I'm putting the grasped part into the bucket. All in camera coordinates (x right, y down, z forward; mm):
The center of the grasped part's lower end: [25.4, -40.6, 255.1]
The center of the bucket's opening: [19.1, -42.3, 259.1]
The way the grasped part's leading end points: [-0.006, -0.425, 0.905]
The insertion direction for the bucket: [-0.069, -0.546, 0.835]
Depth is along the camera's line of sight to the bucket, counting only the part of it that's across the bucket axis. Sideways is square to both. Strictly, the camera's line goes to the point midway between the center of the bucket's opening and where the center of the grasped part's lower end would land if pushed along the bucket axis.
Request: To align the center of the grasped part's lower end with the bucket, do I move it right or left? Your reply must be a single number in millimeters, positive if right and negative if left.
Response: -6
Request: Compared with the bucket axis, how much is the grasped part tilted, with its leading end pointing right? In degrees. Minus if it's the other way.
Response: +1
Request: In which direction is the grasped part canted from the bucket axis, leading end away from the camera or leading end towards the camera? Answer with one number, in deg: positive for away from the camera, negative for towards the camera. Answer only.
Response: +9
